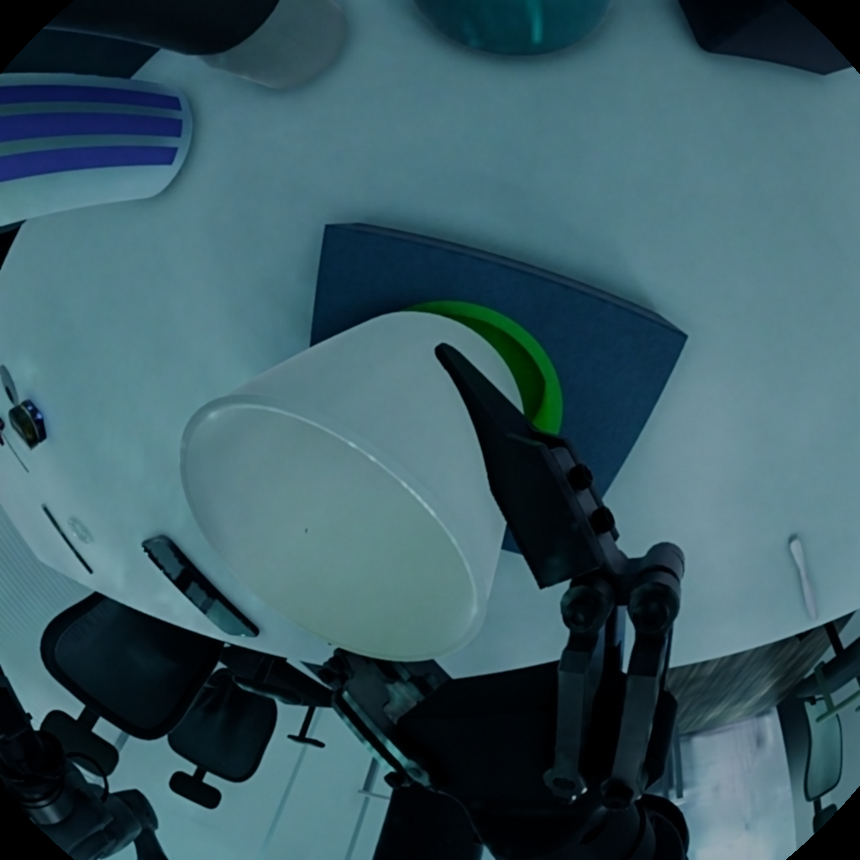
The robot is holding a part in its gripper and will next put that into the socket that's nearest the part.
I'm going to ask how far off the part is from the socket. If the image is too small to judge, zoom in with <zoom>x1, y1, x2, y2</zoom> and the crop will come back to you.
<zoom>150, 230, 670, 750</zoom>
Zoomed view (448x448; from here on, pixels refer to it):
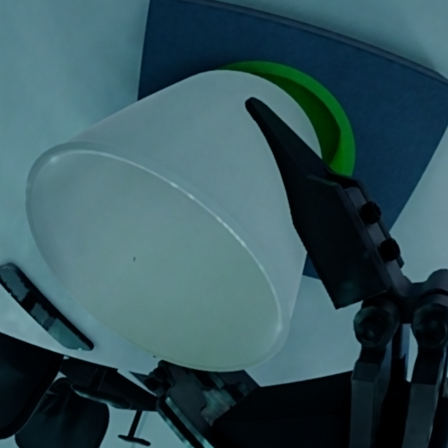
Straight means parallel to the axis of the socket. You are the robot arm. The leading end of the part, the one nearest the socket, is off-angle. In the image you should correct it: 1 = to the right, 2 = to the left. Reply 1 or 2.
2
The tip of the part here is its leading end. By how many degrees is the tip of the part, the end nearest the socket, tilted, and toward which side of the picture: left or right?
6.6° to the right
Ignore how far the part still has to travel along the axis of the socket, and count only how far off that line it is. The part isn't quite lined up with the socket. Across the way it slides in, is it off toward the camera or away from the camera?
toward
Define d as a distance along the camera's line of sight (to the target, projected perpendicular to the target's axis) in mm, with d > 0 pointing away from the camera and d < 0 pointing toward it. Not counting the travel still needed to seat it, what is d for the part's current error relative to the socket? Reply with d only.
-2.4
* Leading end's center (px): [234, 155]
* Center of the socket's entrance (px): [258, 156]
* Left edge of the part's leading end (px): [160, 120]
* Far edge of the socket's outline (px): [231, 216]
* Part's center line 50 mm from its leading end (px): [180, 225]
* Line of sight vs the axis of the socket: 28.9°
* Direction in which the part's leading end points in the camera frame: [0.32, -0.48, 0.82]
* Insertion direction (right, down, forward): [0.20, -0.50, 0.84]
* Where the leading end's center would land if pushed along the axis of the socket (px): [239, 144]
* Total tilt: 6.9°
